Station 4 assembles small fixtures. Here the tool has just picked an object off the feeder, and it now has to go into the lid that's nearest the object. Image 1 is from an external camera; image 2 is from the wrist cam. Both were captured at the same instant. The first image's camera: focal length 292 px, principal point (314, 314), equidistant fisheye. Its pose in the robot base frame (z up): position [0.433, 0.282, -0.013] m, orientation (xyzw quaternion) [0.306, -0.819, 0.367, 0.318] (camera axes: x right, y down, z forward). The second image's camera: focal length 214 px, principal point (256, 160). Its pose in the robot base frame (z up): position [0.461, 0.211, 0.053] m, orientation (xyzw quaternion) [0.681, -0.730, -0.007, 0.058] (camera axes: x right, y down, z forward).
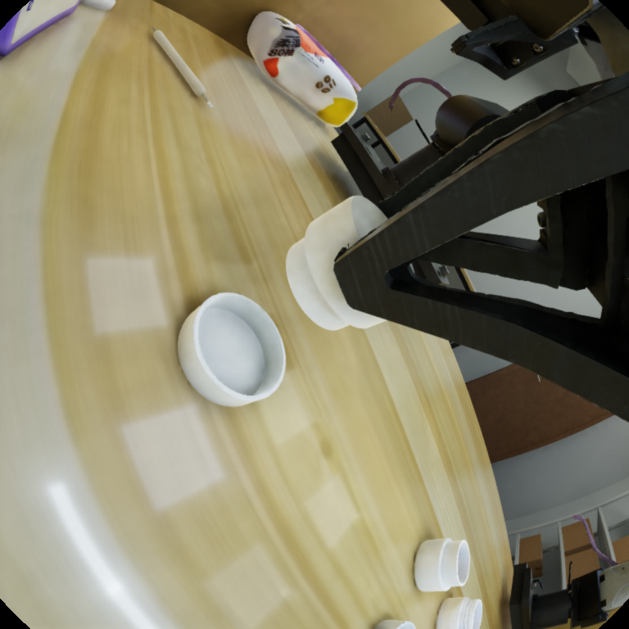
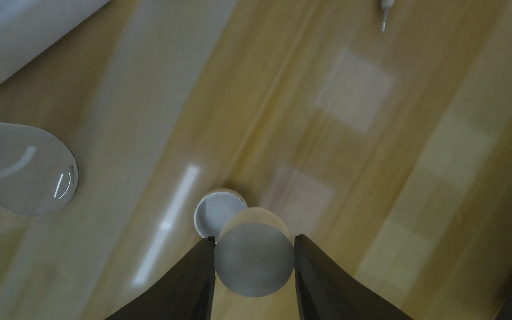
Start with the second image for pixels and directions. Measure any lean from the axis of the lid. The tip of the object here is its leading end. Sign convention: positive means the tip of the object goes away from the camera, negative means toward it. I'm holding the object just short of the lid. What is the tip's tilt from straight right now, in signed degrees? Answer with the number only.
-3

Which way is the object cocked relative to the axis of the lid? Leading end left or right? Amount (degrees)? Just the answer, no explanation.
4° right

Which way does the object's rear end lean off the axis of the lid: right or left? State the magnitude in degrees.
4° left

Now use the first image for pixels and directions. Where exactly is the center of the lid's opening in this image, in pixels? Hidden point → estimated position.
(244, 343)

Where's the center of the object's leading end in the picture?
(320, 284)

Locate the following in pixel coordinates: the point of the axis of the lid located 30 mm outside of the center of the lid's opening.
(323, 298)

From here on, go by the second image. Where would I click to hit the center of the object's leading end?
(254, 233)

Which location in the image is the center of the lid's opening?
(221, 218)

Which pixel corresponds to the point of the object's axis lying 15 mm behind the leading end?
(254, 249)

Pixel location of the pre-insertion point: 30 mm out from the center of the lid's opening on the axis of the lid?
(216, 241)

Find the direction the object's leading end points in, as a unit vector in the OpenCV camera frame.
[0.00, -0.13, 0.99]

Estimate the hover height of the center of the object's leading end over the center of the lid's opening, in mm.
21.4

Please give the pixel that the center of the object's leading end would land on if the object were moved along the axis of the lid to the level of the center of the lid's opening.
(252, 218)

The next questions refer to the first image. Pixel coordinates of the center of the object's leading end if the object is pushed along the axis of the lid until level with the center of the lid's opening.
(273, 313)

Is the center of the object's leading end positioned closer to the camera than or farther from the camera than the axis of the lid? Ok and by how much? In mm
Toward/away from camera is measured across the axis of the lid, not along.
18.6 mm farther

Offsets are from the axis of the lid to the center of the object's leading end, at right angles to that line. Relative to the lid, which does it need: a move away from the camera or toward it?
toward
